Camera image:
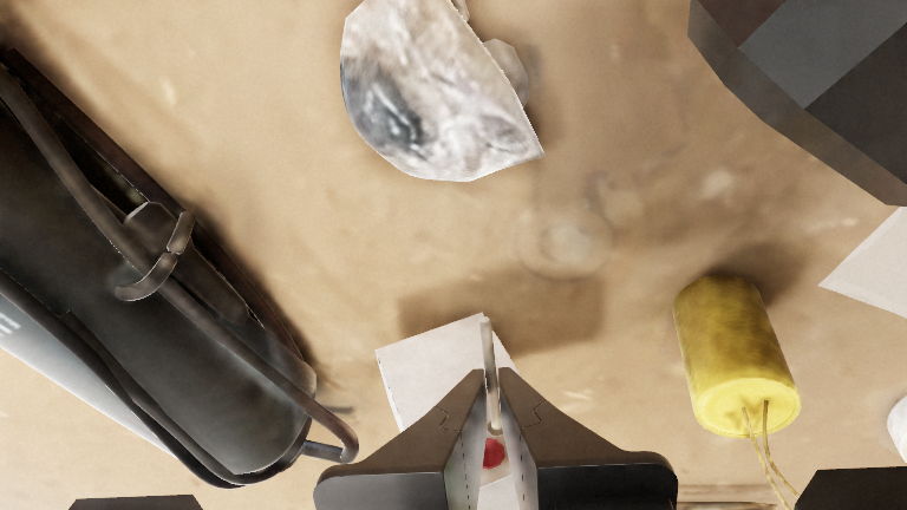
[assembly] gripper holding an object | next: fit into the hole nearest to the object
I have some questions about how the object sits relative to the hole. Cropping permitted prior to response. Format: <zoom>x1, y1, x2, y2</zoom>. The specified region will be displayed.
<zoom>430, 370, 550, 490</zoom>
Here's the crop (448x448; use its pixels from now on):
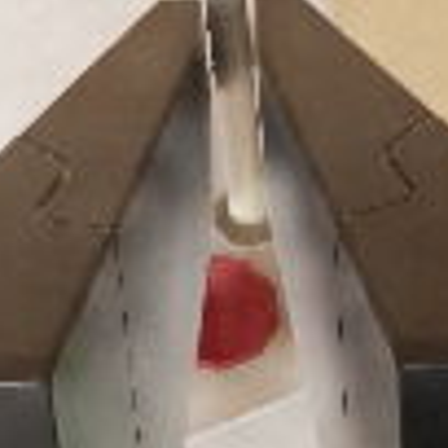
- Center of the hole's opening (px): (214, 310)
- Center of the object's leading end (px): (250, 226)
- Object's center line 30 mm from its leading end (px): (227, 19)
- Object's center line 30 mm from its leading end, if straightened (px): (226, 22)
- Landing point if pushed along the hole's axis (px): (257, 292)
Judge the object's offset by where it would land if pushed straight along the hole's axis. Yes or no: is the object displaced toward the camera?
No
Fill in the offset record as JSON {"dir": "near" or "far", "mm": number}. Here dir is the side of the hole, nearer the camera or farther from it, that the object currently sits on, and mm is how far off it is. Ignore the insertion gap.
{"dir": "far", "mm": 1.5}
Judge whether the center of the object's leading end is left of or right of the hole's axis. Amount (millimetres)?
Right, 4.5 mm
